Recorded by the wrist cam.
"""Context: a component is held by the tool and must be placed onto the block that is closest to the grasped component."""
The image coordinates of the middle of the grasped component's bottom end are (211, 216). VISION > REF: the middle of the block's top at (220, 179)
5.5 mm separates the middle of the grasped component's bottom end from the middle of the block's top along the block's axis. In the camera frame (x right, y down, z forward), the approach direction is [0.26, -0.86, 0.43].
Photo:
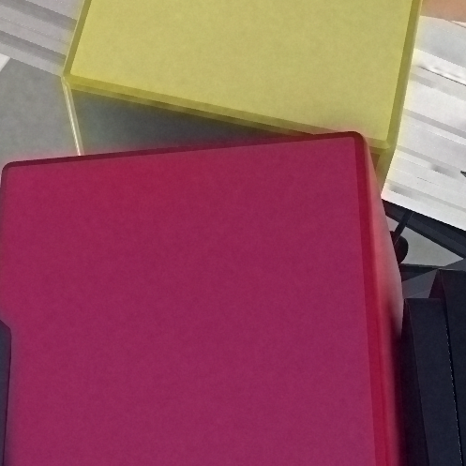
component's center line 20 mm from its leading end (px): (211, 440)
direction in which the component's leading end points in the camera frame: [0.06, -0.83, 0.55]
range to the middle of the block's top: 13.2 cm
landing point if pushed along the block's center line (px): (224, 161)

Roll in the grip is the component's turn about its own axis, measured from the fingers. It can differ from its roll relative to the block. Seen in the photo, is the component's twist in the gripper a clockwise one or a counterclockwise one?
It's a counterclockwise twist.

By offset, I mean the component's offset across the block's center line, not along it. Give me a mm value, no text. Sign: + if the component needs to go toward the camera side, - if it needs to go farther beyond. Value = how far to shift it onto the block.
-4.9

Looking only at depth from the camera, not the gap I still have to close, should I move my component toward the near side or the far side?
Toward the far side.

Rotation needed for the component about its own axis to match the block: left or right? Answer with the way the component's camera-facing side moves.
right

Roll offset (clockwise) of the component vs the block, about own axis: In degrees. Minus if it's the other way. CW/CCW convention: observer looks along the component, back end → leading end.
-12.5

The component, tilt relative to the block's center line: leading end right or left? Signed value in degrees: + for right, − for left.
-12.0

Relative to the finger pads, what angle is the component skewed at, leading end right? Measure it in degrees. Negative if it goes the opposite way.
0.1

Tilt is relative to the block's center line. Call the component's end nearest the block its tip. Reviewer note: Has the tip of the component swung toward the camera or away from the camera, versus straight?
The tip has swung 6.7° away from the camera.

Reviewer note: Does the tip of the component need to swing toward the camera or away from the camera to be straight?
The tip needs to swing 6.7° toward the camera.
